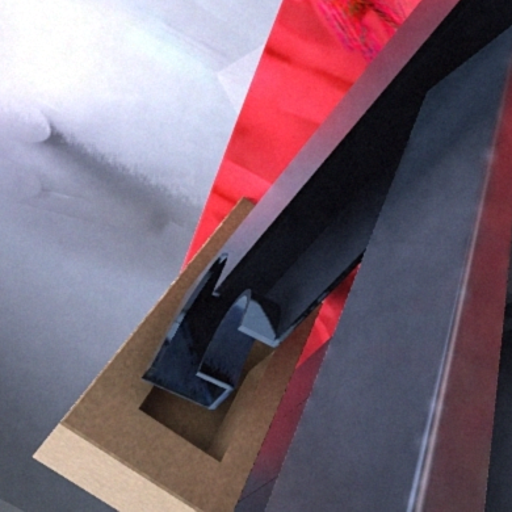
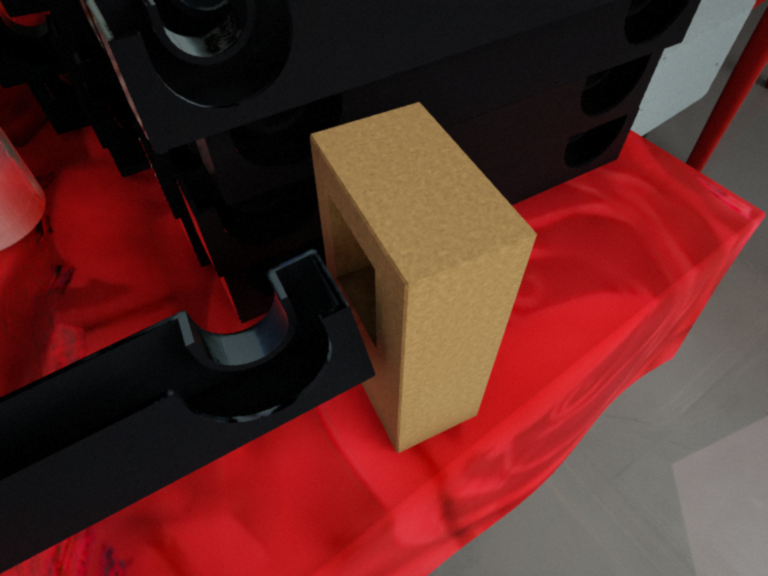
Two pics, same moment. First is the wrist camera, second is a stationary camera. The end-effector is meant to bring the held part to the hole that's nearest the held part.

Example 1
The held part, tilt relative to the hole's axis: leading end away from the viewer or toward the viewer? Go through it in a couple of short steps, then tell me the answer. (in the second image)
If it were straight, the held part would be seen about 79° from end-on
It's seen about 86° from end-on
Its tail end leans 86 - 79 = 7° away from the viewer, so its leading end points toward the viewer
Final answer: toward
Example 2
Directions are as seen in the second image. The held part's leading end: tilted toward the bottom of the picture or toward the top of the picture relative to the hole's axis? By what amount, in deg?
up, 5°
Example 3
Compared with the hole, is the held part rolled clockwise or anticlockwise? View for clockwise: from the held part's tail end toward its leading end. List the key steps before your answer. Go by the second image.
Across its leading end, its midline runs from (330, 285) to (363, 343)
Matched to the hole, that would run from (328, 282) to (365, 346)
So it's rolled about 8° anticlockwise
Final answer: anticlockwise
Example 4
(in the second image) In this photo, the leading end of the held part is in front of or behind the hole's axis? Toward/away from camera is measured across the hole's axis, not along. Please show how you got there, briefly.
The second image: leading end at (346, 313), hole at (353, 274)
The first image: leading end at (198, 347), hole at (214, 375)
Let g be the gap along the axis, d the offset away from the second image's camera, and s the offset downward in the second image
s ≈ 8.8 mm
In the second image it looks 5.2 mm out along the axis: 0.98 g + 0.22 d - 0.01 s = 5.2
In the first image it looks 0.6 mm out along the axis: 0.45 g + 0.86 d + 0.22 s = 0.6
Solving: g = 6.5 mm, d = -5.0 mm
Final answer: in front
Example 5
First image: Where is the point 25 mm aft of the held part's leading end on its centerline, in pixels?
(238, 301)
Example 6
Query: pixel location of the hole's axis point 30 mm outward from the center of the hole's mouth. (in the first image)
(258, 337)
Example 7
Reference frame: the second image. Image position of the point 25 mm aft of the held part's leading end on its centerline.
(255, 358)
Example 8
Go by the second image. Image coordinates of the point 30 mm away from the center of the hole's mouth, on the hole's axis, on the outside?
(244, 315)
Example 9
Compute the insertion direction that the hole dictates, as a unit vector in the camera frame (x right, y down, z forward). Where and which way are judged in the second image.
[0.90, -0.35, 0.26]
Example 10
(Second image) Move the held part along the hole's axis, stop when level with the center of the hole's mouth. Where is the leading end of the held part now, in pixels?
(369, 303)
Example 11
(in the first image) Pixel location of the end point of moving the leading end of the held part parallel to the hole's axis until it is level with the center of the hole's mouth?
(190, 355)
